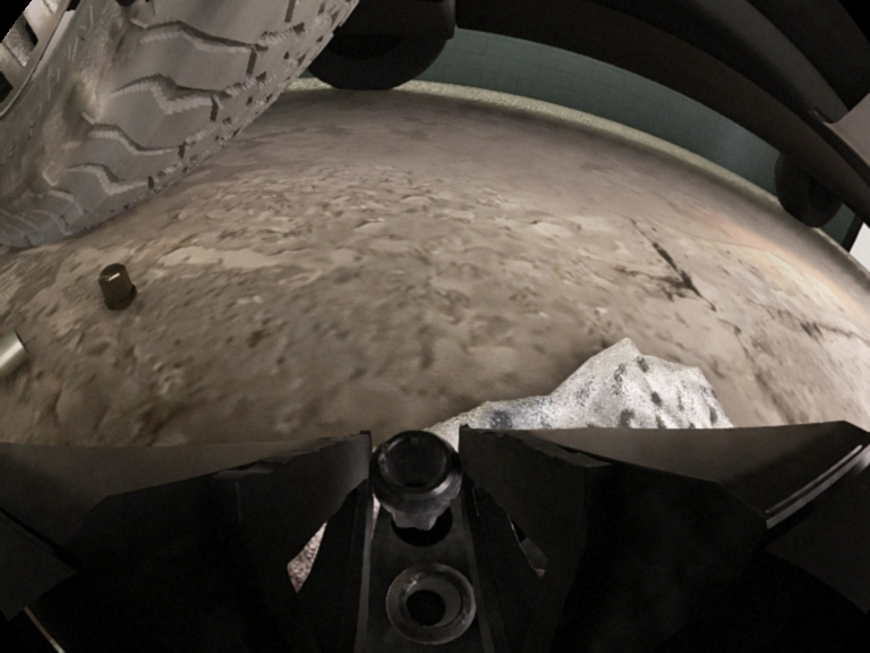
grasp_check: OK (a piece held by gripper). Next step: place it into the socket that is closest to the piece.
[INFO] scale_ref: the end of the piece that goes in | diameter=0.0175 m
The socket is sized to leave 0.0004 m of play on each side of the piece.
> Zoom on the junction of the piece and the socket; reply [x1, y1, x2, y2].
[350, 430, 520, 600]
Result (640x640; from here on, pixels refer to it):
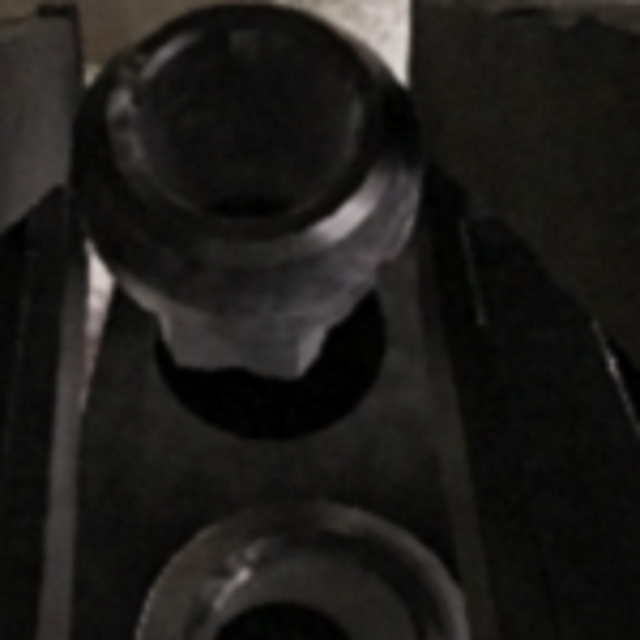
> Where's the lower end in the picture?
(249, 281)
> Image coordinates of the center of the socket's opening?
(268, 331)
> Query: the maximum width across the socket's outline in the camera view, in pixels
237 px
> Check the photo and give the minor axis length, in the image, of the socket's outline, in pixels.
211 px
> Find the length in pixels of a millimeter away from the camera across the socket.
11.6
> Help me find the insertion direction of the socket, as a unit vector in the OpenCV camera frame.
[-0.12, 0.75, 0.65]
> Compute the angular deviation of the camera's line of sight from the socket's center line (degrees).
19 degrees
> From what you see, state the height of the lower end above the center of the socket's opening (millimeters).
5.6 mm
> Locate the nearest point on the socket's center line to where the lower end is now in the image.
(275, 308)
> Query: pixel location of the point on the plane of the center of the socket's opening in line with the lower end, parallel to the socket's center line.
(244, 305)
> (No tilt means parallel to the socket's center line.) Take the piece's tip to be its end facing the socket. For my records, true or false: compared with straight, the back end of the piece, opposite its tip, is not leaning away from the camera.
True
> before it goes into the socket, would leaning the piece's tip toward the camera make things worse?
no
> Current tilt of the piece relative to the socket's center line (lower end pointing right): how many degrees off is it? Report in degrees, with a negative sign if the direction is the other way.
4
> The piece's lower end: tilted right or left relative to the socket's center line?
right
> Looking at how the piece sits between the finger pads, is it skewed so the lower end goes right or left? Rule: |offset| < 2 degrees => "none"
none
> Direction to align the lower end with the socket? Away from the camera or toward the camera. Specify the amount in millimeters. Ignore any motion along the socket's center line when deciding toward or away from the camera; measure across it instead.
toward, 1.7 mm
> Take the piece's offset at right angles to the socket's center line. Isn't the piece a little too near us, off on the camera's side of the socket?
No
